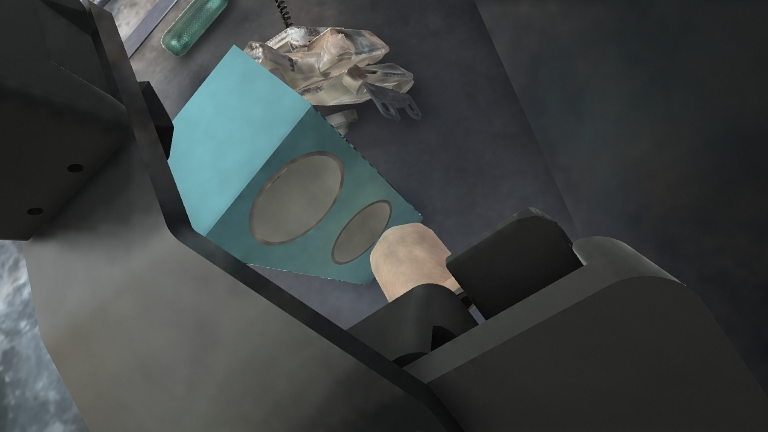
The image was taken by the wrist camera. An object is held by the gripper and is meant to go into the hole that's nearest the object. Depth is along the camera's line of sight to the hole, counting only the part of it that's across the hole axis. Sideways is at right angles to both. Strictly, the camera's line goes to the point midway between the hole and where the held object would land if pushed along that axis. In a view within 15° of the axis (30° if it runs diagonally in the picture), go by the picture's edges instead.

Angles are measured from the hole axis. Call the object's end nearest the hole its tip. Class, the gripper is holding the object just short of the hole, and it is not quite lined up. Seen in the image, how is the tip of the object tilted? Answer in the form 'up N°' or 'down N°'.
up 13°
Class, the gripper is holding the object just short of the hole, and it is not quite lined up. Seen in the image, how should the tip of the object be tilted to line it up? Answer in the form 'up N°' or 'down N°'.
down 13°
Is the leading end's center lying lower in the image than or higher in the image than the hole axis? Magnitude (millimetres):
7.8 mm higher
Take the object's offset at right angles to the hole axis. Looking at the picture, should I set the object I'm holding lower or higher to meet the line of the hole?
lower
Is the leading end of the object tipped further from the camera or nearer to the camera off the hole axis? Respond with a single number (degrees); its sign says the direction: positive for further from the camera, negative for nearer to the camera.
6
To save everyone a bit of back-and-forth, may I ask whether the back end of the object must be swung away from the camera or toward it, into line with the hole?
Away
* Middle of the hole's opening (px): (363, 233)
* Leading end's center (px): (390, 233)
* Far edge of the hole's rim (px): (374, 241)
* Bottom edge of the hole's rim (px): (338, 261)
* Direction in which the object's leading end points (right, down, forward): [-0.49, -0.72, 0.49]
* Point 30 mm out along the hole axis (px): (412, 277)
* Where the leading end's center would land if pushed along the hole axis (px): (375, 220)
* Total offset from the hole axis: 7.9 mm
